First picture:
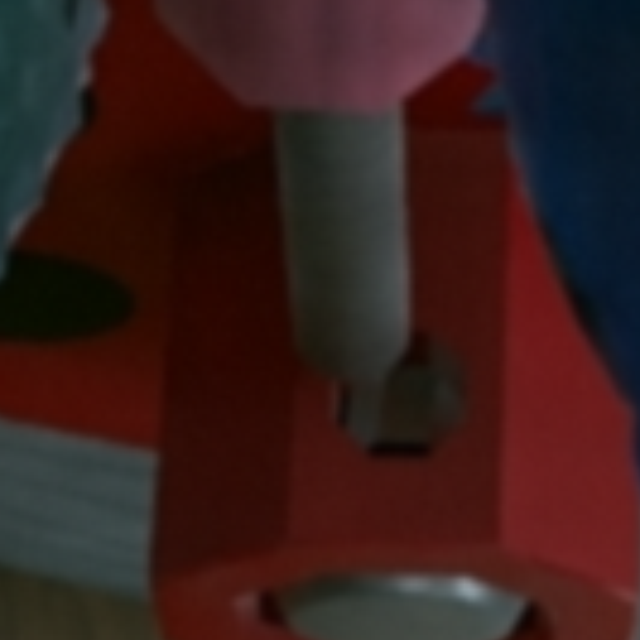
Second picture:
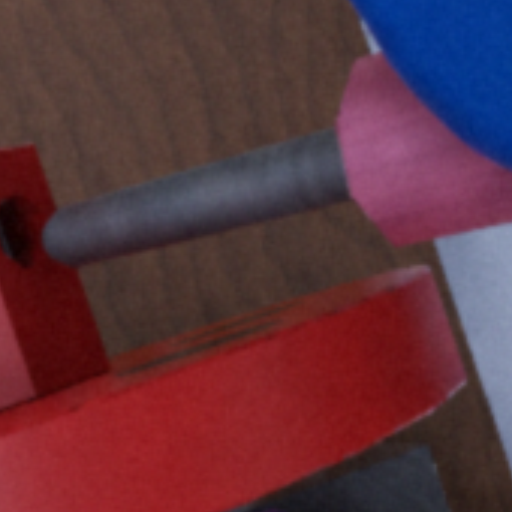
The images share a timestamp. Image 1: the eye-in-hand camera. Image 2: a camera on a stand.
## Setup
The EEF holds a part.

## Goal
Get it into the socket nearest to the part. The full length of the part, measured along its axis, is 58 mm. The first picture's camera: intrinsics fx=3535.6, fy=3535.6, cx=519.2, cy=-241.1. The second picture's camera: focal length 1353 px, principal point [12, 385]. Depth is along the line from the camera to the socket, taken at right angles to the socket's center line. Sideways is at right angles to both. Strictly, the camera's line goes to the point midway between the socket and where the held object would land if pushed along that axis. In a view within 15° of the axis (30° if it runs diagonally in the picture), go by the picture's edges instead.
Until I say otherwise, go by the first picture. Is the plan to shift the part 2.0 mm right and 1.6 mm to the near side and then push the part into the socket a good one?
Not yet. Swing the part's back end 5.7 degrees to the near side, pivoting on its leading end. Then make that move, and push it straight in.
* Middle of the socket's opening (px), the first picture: [399, 392]
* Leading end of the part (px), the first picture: [353, 351]
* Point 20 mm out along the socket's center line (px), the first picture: [397, 210]
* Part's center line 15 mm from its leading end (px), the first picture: [341, 181]
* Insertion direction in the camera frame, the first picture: [-0.02, 0.51, 0.86]
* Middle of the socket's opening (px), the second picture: [23, 231]
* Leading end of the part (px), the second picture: [54, 241]
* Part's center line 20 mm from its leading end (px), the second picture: [257, 186]
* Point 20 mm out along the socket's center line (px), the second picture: [211, 147]
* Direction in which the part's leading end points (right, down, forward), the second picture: [-0.69, 0.11, 0.72]
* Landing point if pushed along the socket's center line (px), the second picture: [46, 244]
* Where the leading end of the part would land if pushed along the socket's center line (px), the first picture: [353, 358]
